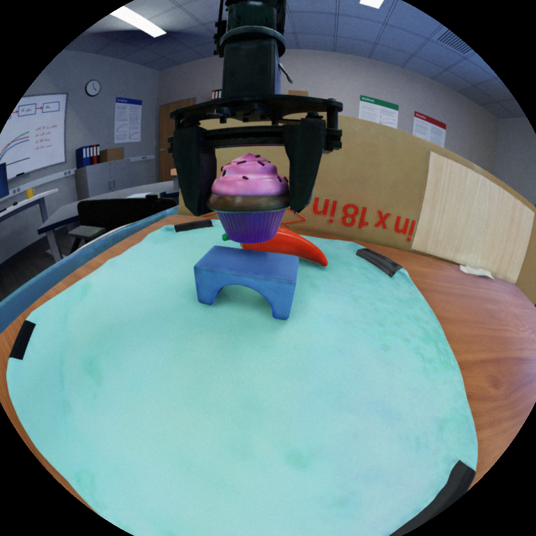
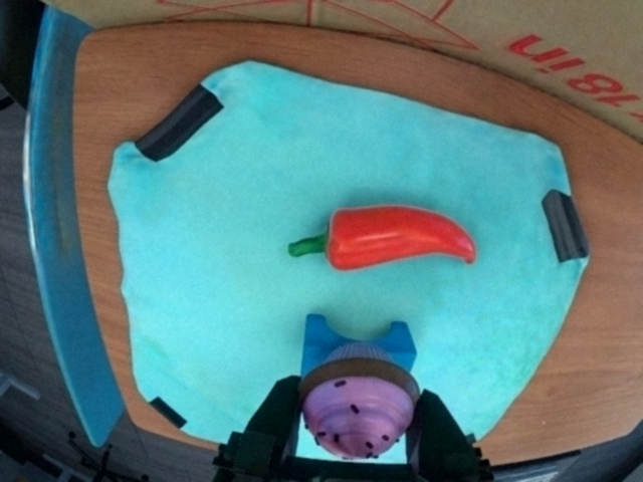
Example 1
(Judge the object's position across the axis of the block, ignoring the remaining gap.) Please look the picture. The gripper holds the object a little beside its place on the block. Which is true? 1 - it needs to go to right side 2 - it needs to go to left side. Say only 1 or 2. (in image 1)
2
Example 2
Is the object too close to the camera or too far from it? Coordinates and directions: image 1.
Too far
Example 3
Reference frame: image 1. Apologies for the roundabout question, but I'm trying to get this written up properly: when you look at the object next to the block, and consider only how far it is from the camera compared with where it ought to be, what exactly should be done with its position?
Move it closer to the camera
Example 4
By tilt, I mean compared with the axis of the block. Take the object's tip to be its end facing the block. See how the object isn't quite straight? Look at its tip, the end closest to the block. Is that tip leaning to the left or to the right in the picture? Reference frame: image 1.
Right
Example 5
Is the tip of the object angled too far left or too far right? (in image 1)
Too far right
